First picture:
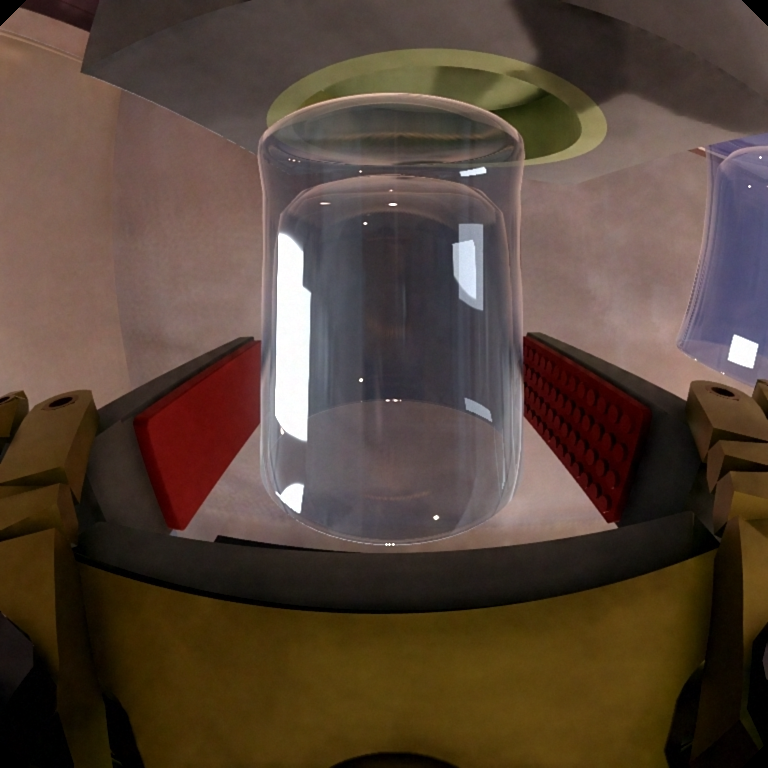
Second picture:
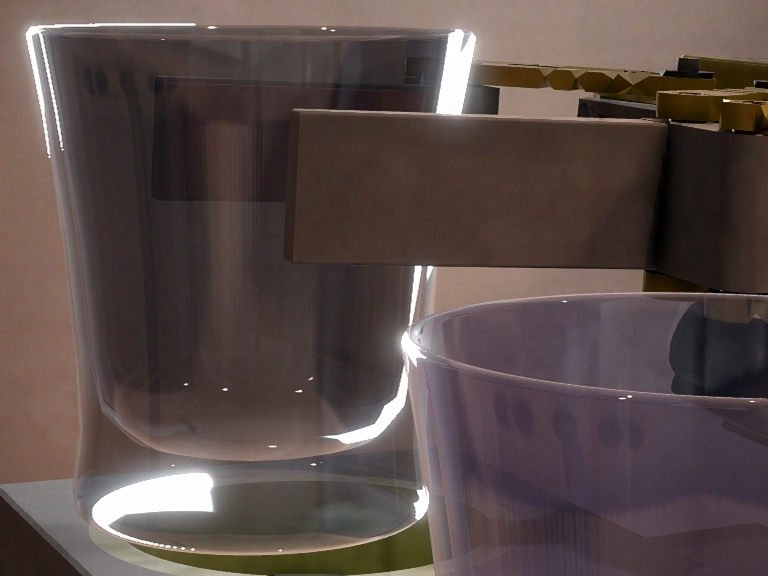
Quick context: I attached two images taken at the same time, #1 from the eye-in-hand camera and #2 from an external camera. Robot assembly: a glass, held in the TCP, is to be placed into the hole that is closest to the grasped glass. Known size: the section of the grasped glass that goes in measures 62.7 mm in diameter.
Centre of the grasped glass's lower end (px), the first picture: (391,140)
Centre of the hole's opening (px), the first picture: (437,131)
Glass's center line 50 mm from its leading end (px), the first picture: (391,337)
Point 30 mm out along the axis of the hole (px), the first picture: (436,256)
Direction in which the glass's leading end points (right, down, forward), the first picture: [0.00, -0.93, -0.36]
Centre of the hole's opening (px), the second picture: (306,524)
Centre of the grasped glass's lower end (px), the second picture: (252,509)
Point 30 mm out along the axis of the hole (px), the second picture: (307,352)
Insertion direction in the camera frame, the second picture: [-0.01, 0.99, 0.14]
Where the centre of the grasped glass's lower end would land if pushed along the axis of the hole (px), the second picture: (252,513)
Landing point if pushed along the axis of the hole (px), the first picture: (391,137)
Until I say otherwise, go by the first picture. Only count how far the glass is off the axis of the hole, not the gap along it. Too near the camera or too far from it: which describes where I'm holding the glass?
Too far from it.
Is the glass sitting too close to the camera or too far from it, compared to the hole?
Too far
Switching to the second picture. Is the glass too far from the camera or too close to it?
Too far from the camera, by 7.7 mm.
